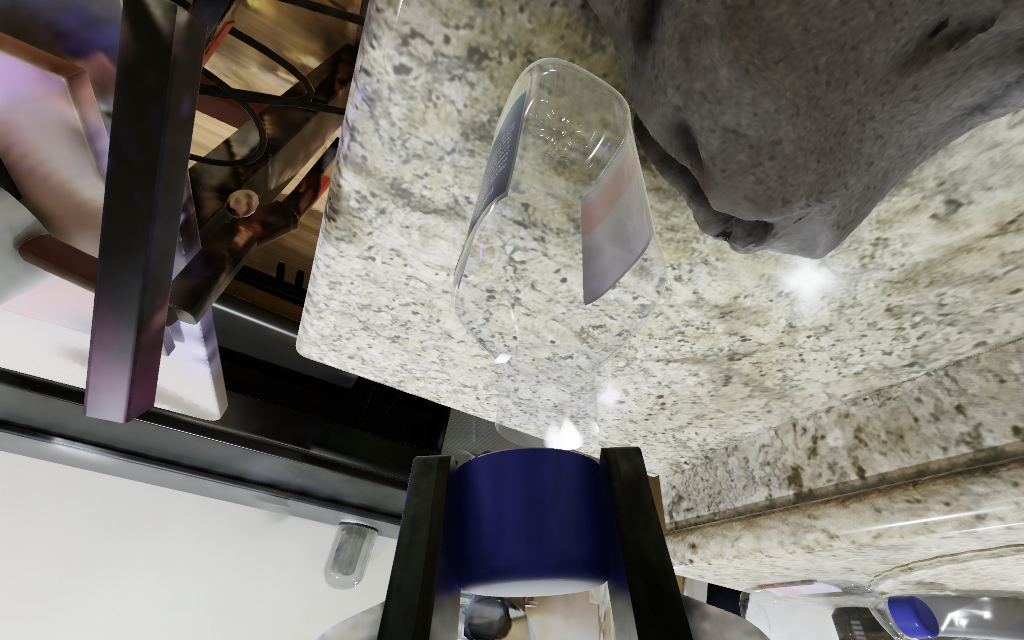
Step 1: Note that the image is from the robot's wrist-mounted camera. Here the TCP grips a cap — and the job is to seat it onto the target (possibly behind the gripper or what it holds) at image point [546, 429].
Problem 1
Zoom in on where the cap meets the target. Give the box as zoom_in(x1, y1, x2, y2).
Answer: zoom_in(360, 240, 760, 640)
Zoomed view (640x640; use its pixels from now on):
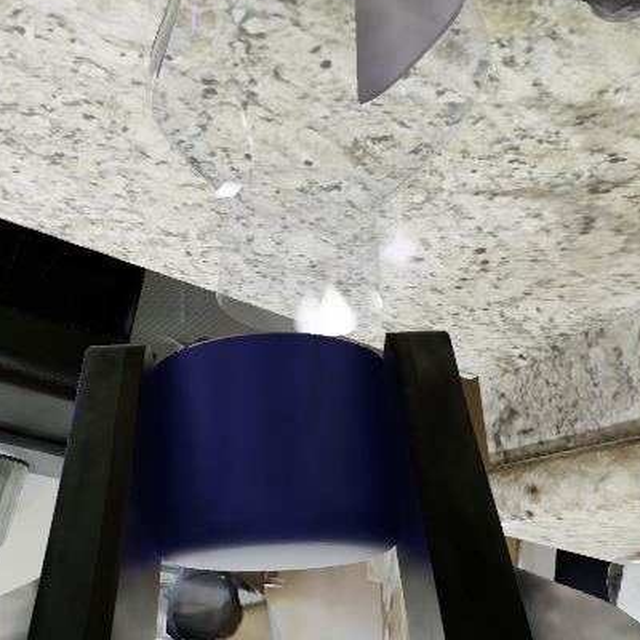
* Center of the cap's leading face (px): (267, 377)
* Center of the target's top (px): (297, 303)
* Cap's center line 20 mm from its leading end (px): (277, 558)
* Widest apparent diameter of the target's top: 166 px
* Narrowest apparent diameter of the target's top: 74 px
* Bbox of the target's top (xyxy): [216, 262, 381, 337]
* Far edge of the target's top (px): (294, 337)
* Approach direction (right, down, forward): [0.10, -0.75, 0.65]
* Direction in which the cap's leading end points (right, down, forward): [-0.03, -0.76, 0.65]
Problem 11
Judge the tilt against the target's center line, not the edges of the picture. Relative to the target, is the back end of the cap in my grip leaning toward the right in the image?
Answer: Yes
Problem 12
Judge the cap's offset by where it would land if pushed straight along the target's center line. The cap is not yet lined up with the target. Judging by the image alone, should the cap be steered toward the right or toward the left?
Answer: Toward the right
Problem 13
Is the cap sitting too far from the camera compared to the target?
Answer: No
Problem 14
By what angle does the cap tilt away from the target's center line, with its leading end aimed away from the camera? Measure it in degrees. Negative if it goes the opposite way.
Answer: 0
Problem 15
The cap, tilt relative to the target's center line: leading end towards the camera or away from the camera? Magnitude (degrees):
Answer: 0 degrees
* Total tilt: 8 degrees
